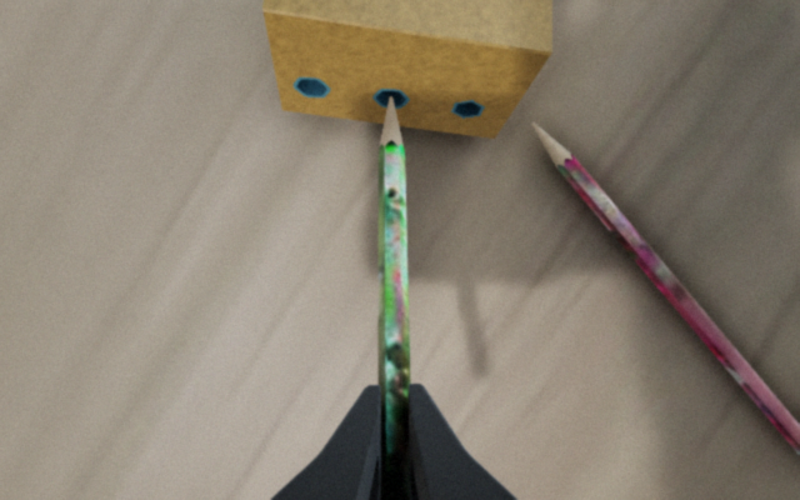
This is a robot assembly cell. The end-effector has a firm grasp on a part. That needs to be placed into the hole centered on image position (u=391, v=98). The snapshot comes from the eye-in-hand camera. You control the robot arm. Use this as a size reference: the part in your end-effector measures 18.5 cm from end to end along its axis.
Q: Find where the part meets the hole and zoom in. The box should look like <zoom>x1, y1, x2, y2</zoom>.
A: <zoom>330, 60, 490, 220</zoom>
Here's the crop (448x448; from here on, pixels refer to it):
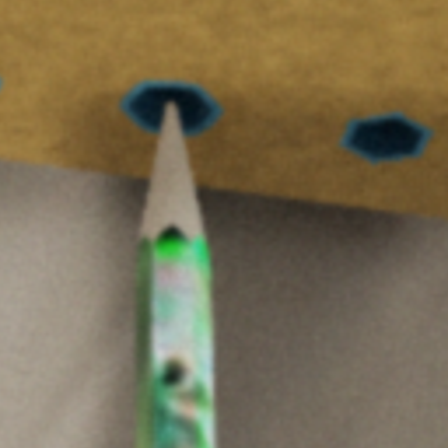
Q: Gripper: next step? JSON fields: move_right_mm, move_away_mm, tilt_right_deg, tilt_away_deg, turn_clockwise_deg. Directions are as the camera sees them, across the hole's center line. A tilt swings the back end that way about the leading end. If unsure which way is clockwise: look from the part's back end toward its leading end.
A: {"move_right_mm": 0.1, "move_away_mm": 9.3, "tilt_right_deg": -5, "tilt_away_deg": 9, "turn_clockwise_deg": 0}
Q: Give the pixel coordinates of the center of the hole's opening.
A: (171, 108)
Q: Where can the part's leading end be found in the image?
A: (170, 105)
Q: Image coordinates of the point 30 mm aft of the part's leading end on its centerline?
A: (173, 347)
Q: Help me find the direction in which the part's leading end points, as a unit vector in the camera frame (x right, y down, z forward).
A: [-0.02, -0.92, 0.40]
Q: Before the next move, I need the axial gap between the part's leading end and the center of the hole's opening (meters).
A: 0.005 m
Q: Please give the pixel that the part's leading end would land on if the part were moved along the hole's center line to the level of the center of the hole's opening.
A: (174, 62)
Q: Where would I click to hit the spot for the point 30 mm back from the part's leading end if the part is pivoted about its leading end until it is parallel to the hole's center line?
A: (146, 365)
